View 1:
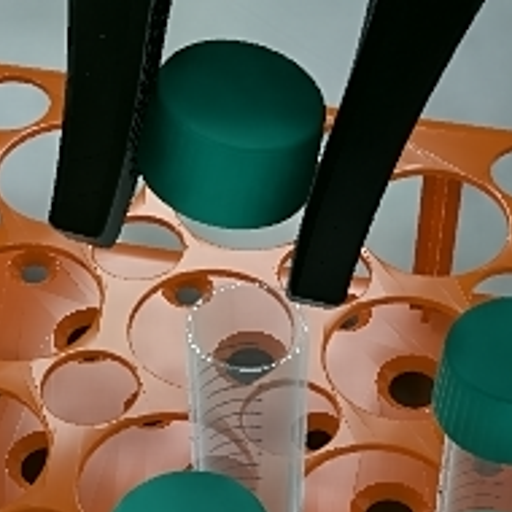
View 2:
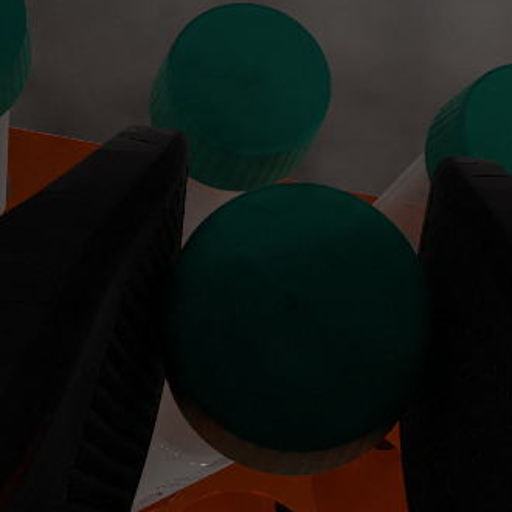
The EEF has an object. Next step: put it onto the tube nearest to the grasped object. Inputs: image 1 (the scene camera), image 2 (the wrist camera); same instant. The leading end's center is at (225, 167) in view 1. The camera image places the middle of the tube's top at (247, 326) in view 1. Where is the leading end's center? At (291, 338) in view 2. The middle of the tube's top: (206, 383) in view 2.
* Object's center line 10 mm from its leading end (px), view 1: (240, 101)
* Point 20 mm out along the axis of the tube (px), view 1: (246, 213)
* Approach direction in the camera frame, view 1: [-0.02, 0.61, 0.79]
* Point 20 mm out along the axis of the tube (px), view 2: (245, 347)
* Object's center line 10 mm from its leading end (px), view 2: (298, 311)
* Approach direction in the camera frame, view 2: [-0.23, 0.41, 0.88]
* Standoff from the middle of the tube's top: 27 mm
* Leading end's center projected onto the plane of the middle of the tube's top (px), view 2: (230, 387)
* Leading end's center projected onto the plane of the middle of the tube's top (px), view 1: (228, 323)
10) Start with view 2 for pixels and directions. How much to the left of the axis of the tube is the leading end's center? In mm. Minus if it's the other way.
-3
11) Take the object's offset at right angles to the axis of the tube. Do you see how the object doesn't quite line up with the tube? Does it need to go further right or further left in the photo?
It needs to go further left.
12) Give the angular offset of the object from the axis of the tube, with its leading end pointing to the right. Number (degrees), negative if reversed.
10.9
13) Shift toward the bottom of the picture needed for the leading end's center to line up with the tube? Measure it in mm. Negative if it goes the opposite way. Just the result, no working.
0
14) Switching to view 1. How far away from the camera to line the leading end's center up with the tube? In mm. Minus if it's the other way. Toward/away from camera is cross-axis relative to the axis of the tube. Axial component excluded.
-1
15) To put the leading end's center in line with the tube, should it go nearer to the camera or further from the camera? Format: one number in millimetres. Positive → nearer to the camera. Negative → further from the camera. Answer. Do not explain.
1
